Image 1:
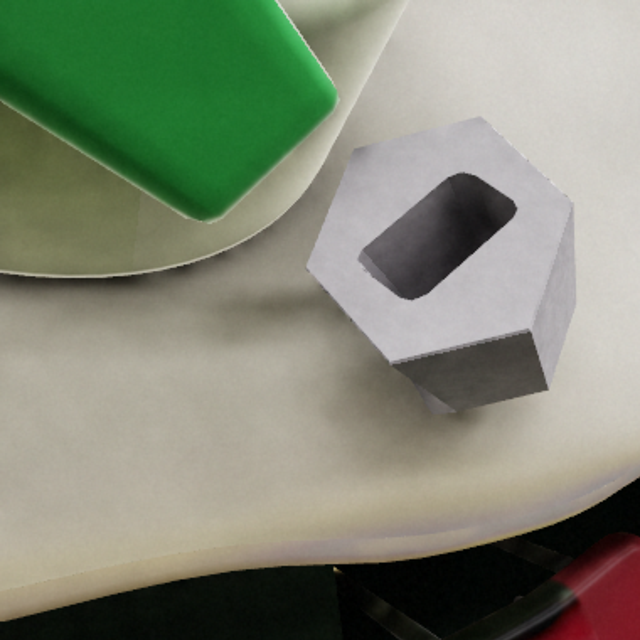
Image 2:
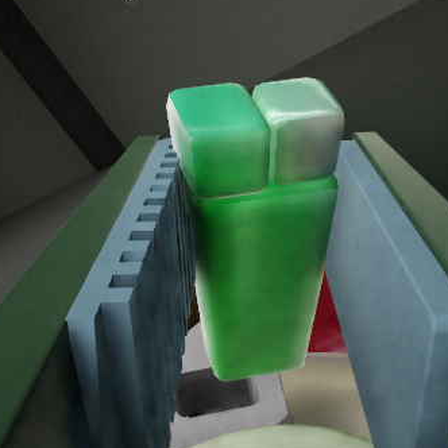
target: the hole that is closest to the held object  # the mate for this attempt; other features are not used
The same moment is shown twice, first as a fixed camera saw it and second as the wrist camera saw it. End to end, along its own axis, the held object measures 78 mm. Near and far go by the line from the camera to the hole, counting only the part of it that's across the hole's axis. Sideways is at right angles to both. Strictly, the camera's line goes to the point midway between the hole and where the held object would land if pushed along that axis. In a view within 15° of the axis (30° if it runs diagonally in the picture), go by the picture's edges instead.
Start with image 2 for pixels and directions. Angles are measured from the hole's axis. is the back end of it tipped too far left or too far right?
right

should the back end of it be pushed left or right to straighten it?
left

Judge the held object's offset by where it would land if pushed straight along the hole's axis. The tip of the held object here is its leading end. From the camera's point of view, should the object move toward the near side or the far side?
Toward the far side.

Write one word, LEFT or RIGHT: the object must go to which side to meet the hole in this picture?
LEFT
